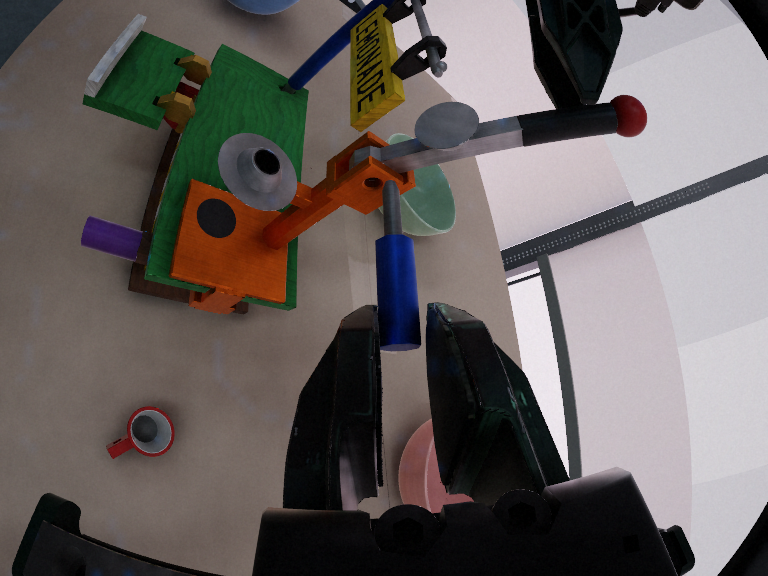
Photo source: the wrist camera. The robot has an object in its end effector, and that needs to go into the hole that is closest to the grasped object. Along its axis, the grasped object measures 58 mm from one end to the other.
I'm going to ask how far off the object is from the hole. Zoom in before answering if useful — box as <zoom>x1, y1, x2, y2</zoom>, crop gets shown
<zoom>320, 110, 470, 260</zoom>
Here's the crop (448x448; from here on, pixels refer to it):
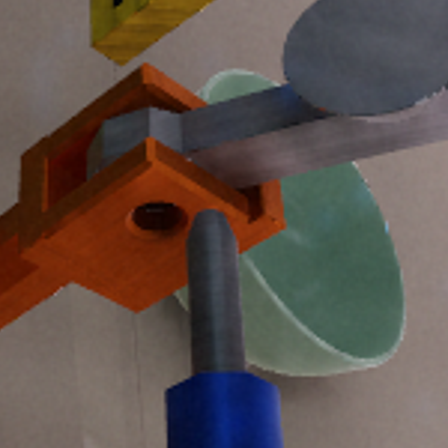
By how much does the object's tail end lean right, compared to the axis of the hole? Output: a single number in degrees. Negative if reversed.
-1.0
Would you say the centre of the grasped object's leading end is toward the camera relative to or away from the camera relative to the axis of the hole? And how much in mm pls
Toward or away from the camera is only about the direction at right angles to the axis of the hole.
9.1 mm toward
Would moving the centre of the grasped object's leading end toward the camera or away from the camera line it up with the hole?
Away
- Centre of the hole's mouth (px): [157, 220]
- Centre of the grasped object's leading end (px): [209, 216]
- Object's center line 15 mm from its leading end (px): [216, 323]
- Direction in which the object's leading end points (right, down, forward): [-0.04, -0.94, 0.34]
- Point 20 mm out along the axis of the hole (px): [164, 352]
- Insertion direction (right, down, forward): [-0.06, -0.94, 0.34]
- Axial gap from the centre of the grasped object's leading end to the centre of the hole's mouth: 6.9 mm
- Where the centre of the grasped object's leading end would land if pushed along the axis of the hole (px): [205, 172]
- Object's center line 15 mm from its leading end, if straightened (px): [218, 323]
